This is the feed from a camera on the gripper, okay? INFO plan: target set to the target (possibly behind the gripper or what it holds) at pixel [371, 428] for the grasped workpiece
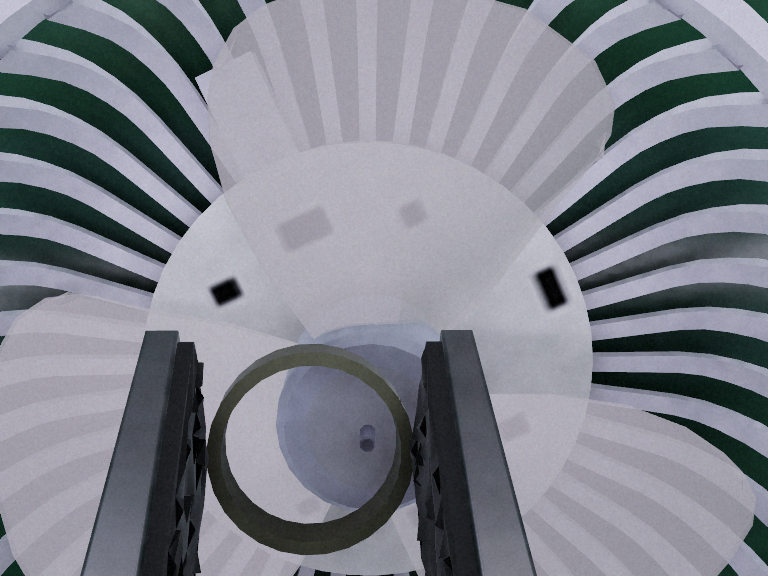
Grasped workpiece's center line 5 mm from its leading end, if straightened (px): [309, 453]
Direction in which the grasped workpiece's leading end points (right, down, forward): [-0.08, -0.09, 0.99]
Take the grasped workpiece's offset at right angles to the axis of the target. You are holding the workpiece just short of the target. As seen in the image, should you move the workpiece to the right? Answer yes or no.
Yes
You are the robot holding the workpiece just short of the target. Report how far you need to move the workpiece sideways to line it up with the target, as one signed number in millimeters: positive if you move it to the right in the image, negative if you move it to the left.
+8.9 mm
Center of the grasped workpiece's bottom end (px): [311, 440]
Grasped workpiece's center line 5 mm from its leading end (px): [311, 450]
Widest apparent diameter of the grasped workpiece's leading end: 197 px
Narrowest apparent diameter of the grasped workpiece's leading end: 190 px
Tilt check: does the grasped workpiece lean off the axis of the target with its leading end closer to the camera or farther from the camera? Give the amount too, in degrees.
6° farther
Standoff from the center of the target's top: 10.9 mm
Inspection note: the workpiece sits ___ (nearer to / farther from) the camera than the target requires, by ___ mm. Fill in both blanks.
Nearer to, 1.3 mm
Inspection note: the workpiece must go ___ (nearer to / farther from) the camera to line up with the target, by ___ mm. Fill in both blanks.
Farther from, 1.3 mm
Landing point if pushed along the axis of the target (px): [315, 415]
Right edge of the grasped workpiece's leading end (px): [408, 447]
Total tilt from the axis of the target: 7°
